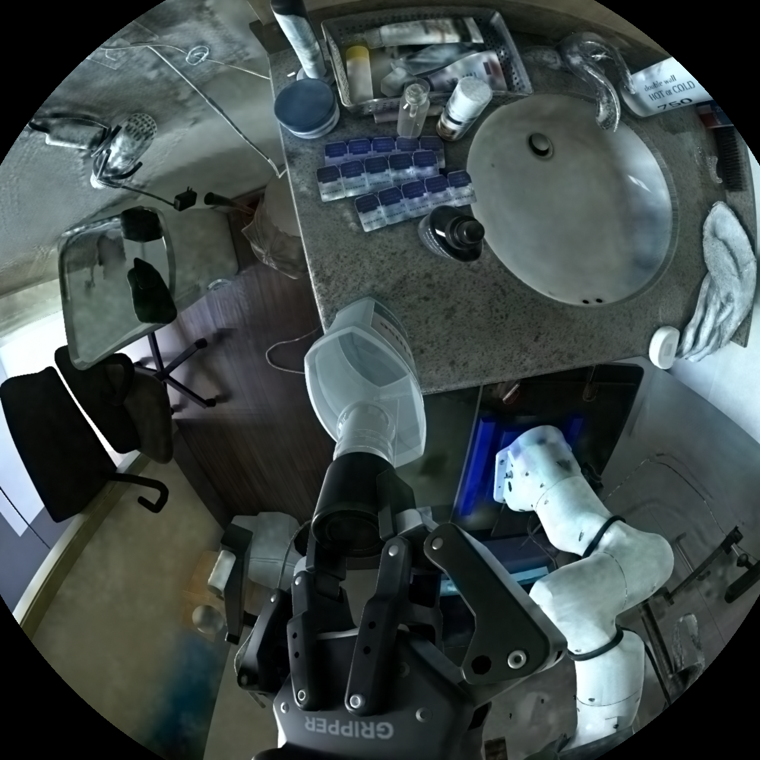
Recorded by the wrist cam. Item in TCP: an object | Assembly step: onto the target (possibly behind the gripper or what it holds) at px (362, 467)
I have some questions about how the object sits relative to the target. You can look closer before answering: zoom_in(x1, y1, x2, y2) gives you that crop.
zoom_in(260, 420, 410, 570)
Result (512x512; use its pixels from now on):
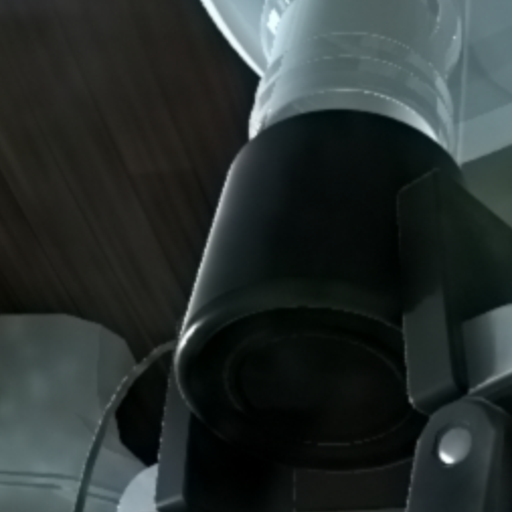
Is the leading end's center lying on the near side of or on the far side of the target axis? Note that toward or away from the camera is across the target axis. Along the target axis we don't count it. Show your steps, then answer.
Leading end at (347, 206), target at (349, 162)
Gap along the axis ≈ 9.3 mm
Pushed straight on, it lands at (351, 169)
Its miss has a component of 6.8 px to the far side
Scale that way ≈ 4.2 px/mm
Offset = 6.8 / 4.2 = 1.6 mm
=> far side
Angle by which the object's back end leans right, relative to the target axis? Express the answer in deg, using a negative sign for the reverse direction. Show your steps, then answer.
Leading end at (347, 206)
30 mm back along its center line: (328, 339)
If it were straight, that would be at (334, 348)
The difference has a component of 6.5 px left
At about 6.97 px/mm, that's 6.5 / 6.97 = 0.9 mm
Its back end leans asin(0.9 / 30) = 2° that way, so its leading end points right
=> -2
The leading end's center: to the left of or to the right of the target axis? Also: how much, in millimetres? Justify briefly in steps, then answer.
Leading end at (347, 206), target at (349, 162)
Gap along the axis ≈ 9.3 mm
Pushed straight on, it lands at (351, 169)
Its miss has a component of 2.5 px right
Scale that way ≈ 5.8 px/mm
Offset = 2.5 / 5.8 = 0.4 mm
=> 0.4 mm right
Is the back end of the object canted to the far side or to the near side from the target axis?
near side
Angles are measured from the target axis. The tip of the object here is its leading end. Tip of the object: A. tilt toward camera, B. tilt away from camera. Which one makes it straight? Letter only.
A
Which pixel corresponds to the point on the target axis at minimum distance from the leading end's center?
(345, 199)
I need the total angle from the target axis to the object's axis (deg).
4
